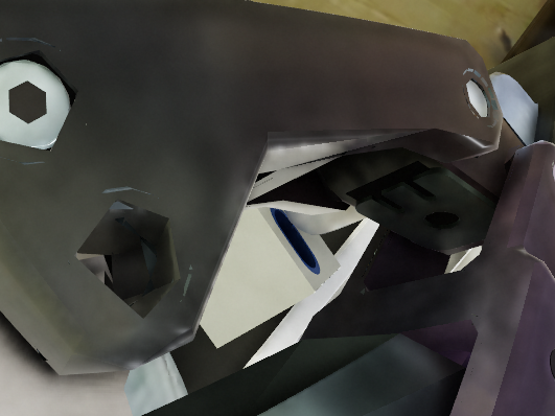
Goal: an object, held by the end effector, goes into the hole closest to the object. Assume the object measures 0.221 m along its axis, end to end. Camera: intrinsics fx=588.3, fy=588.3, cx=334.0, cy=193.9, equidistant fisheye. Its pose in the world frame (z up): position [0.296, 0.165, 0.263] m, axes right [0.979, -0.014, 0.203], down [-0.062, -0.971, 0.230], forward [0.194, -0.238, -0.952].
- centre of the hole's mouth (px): (295, 238)
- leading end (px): (286, 210)
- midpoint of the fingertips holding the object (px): (549, 97)
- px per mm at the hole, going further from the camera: 1.8
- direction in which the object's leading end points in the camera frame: [-0.62, 0.20, 0.76]
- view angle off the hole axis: 56°
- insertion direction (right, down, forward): [-0.72, 0.50, 0.48]
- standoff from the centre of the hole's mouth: 2 mm
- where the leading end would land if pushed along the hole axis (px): (281, 213)
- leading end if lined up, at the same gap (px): (300, 235)

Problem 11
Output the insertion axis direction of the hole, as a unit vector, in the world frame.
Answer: [-0.64, -0.59, -0.49]

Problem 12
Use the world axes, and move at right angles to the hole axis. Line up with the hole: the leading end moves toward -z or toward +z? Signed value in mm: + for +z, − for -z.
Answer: 4

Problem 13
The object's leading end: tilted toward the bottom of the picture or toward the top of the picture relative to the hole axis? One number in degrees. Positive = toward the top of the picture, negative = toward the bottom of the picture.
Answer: 11

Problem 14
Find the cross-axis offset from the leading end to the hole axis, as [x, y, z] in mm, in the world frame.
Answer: [3.7, -7.5, 4.1]

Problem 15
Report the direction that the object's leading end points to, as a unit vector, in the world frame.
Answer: [-0.47, -0.37, -0.80]

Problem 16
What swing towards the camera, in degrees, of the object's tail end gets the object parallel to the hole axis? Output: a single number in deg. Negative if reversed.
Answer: -22

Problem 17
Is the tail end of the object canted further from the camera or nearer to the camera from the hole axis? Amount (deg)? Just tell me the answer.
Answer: 22° nearer
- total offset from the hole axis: 9 mm
